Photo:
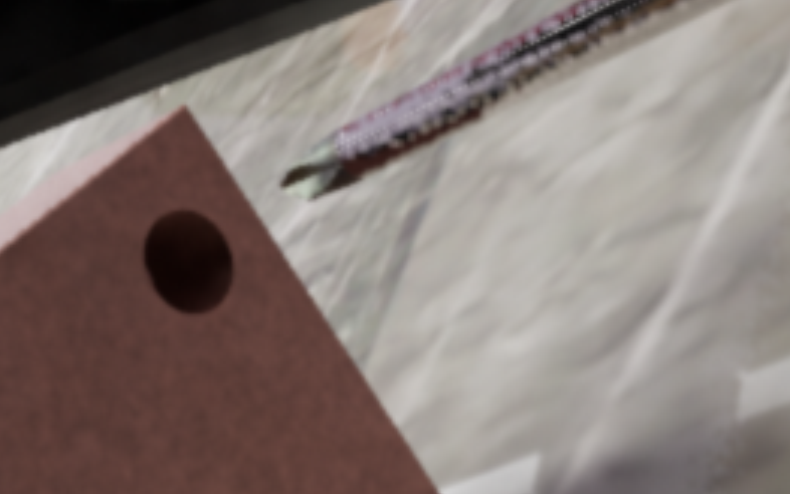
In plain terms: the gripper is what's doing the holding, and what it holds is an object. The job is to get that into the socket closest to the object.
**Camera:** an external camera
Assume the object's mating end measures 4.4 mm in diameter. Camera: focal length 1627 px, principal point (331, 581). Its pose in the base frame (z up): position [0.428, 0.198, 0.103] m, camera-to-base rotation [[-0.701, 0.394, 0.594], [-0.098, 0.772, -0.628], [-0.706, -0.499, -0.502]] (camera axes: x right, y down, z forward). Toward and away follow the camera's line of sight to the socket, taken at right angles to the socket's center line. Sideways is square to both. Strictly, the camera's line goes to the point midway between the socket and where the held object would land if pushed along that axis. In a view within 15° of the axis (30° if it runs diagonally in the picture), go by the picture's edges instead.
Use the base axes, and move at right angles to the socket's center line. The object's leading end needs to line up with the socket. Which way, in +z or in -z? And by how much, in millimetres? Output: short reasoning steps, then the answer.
Move down in the image ≈ 2.9 mm, along [0.23, 0.53, -0.82]
Move away from the camera ≈ 1.2 mm, along [-0.33, -0.75, -0.57]
z: 2.9 × -0.82 + 1.2 × -0.57 = -3.1 mm
Answer: -z, 3.1 mm
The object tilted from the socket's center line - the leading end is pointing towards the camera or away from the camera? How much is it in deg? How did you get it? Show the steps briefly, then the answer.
If it were straight, the object would be seen about 39° from end-on
It's seen about 40° from end-on
Its tail end leans 40 - 39 = 1° away from the camera, so its leading end points towards the camera
Answer: Towards, 1°
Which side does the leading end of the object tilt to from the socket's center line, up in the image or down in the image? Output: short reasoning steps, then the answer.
Leading end at (286, 187)
30 mm back along its center line: (538, 58)
If it were straight, that would be at (538, 81)
The difference has a component of 20.9 px up in the image
At about 14.94 px/mm, that's 20.9 / 14.94 = 1.4 mm
Its tail end leans asin(1.4 / 30) = 3° that way, so its leading end points down in the image
Answer: Down
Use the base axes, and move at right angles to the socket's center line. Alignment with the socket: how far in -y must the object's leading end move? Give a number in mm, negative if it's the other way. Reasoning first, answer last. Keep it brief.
Move down in the image ≈ 2.9 mm, along [0.23, 0.53, -0.82]
Move away from the camera ≈ 1.2 mm, along [-0.33, -0.75, -0.57]
y: 2.9 × 0.53 + 1.2 × -0.75 = 0.6 mm
Answer: -0.6
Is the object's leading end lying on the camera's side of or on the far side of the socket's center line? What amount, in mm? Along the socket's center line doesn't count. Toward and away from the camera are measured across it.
Camera's side, 1.2 mm
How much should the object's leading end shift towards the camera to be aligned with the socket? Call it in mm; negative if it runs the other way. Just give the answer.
-1.2
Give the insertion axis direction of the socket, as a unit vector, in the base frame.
[0.92, -0.40, 0.00]
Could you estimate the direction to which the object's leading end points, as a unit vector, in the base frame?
[0.93, -0.36, -0.02]
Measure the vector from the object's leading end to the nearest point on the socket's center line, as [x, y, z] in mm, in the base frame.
[0.3, 0.6, -3.1]
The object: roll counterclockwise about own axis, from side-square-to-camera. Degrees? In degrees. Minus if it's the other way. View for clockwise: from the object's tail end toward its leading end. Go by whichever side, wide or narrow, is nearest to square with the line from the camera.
11
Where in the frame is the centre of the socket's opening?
(189, 262)
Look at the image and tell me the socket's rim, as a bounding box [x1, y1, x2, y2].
[143, 209, 233, 314]
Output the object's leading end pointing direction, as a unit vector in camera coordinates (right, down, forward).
[-0.60, 0.10, 0.79]
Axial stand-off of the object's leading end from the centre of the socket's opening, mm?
19.0 mm
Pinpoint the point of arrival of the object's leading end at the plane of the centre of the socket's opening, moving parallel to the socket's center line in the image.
(167, 236)
